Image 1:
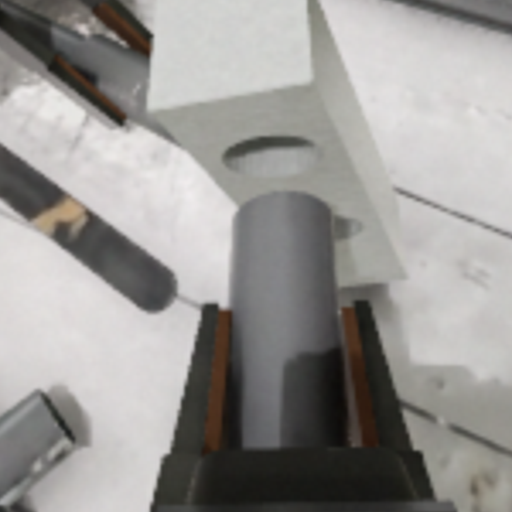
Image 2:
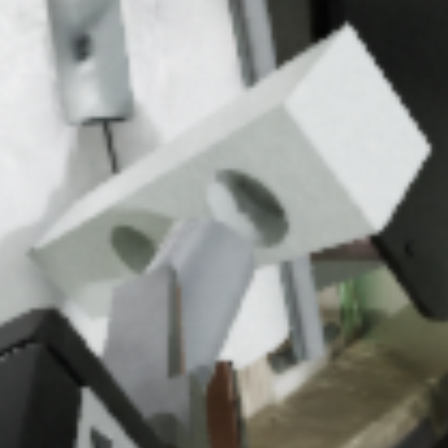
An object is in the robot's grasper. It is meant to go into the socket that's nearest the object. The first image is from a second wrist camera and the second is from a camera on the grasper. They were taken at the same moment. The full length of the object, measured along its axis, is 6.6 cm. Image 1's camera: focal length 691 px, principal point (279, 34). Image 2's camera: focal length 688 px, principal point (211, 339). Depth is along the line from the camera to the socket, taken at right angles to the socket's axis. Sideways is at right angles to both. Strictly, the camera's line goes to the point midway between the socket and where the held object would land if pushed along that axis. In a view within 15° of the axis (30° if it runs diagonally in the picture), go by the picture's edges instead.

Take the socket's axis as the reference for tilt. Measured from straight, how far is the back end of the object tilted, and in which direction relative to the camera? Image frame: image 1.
15°, toward the camera

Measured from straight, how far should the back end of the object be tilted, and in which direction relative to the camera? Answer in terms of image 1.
15°, away from the camera

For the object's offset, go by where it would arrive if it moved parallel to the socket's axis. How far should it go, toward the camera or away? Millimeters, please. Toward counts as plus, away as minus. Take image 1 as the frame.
+3.6 mm

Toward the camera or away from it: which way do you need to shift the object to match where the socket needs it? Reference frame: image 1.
Toward

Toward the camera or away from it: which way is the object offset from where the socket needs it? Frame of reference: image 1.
Away

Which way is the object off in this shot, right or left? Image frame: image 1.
It's off to the right.

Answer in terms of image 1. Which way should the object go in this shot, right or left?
It should go left.
